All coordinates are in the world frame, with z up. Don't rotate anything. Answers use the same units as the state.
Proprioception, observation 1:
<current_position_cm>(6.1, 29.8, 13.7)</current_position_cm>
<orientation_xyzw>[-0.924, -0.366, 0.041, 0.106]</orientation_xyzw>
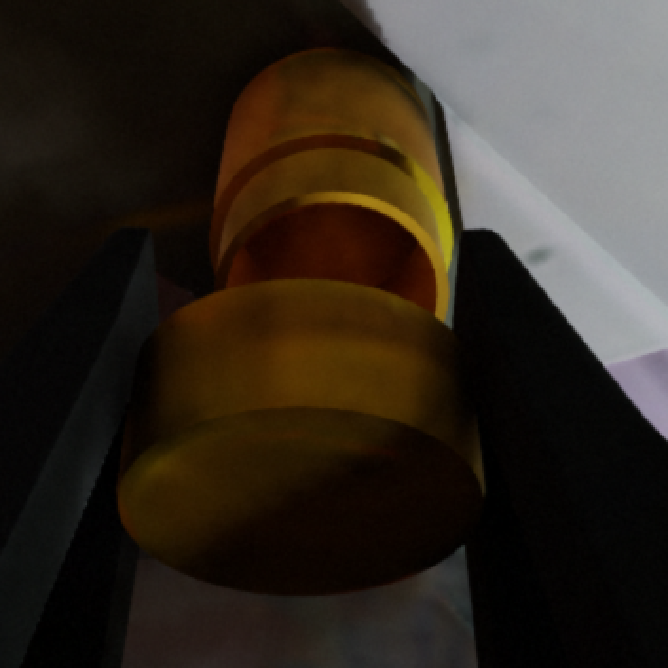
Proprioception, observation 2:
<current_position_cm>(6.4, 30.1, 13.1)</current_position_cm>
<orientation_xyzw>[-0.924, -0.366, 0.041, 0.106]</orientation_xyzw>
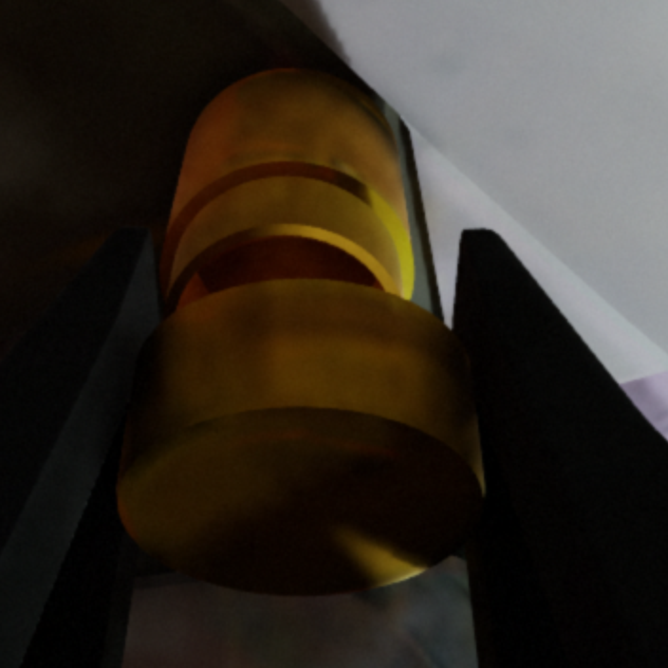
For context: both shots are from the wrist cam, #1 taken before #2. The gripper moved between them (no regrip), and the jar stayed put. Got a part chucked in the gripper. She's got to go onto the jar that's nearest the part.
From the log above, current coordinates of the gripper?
(6.4, 30.1, 13.1)

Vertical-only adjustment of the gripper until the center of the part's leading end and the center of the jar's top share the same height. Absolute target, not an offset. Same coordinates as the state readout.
(6.4, 30.1, 11.4)
